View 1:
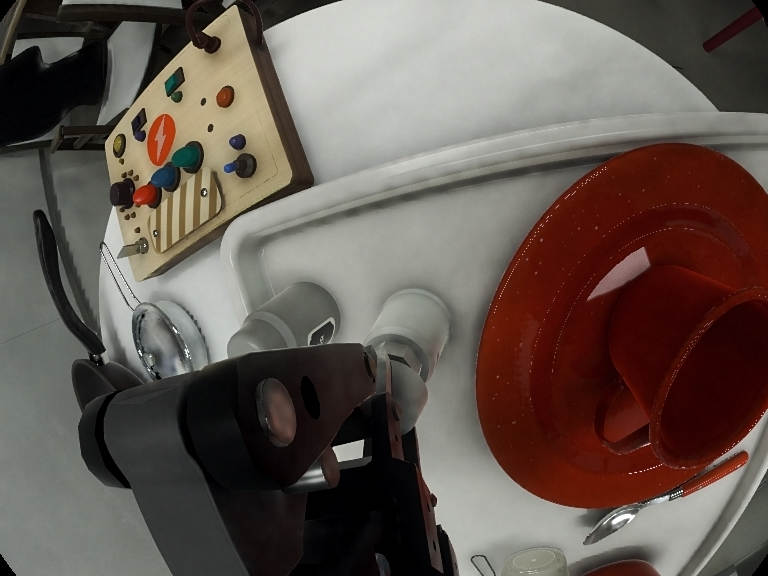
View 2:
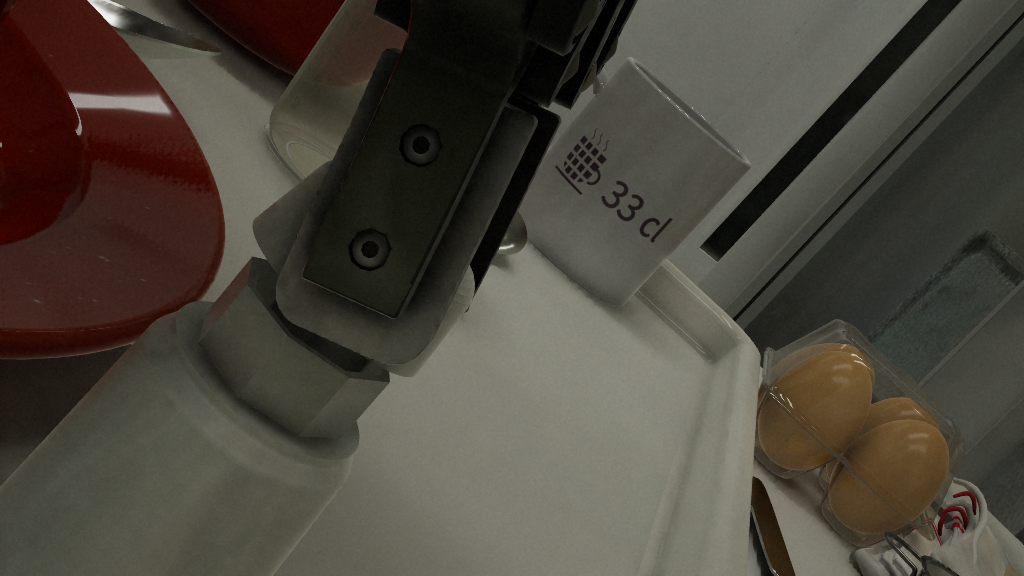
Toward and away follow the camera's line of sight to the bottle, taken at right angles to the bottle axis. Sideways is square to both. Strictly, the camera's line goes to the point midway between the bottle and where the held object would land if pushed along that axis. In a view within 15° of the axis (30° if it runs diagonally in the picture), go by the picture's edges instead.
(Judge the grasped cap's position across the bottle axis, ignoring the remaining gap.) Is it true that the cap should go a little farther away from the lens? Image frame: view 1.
No
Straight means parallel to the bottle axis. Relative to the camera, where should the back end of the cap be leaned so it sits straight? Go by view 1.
Toward the camera
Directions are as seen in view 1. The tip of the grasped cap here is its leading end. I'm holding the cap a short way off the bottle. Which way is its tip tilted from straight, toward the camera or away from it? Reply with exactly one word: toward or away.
toward
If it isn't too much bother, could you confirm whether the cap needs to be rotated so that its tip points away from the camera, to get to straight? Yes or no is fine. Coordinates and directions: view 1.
Yes
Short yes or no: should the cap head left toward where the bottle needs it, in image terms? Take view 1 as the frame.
Yes
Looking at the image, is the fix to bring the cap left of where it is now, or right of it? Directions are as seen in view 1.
The fix is to bring it left.
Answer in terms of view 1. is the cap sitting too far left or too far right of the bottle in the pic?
too far right
